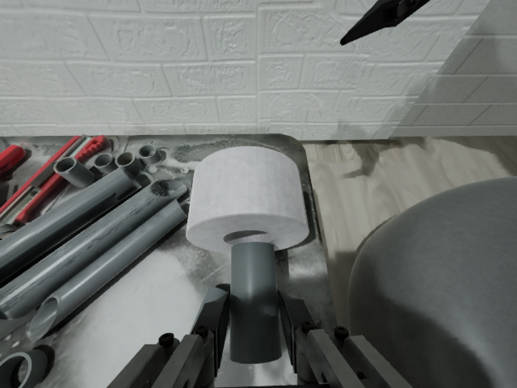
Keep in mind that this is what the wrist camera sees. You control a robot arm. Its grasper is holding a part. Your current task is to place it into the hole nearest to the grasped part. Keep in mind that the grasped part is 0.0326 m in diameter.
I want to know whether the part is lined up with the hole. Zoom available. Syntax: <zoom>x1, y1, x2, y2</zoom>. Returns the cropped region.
<zoom>150, 168, 370, 388</zoom>
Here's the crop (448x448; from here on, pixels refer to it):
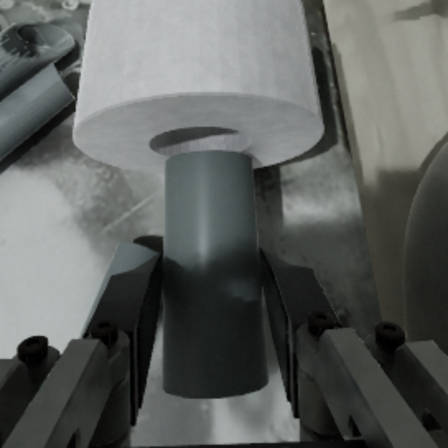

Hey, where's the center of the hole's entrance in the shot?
(200, 144)

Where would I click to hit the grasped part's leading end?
(208, 160)

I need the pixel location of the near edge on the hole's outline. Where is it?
(199, 126)

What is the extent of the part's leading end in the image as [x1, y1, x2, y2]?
[164, 150, 251, 169]

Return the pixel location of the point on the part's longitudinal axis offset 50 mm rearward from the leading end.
(213, 315)

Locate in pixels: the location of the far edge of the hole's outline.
(201, 158)

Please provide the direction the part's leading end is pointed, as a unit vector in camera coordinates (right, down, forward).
[-0.04, -0.90, 0.44]

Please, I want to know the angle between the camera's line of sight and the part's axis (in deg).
78°

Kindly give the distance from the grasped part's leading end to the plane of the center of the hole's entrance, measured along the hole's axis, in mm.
1.3 mm

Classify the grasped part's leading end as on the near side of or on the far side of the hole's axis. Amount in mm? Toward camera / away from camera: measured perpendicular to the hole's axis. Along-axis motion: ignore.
Far side, 15.8 mm

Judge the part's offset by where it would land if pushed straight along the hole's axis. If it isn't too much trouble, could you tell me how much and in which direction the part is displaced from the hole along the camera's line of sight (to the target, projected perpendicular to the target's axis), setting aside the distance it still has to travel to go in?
15.8 mm away from the camera

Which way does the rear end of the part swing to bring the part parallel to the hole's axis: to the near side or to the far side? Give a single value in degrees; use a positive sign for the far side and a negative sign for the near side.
-3

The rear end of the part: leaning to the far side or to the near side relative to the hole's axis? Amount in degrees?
Far side, 3°
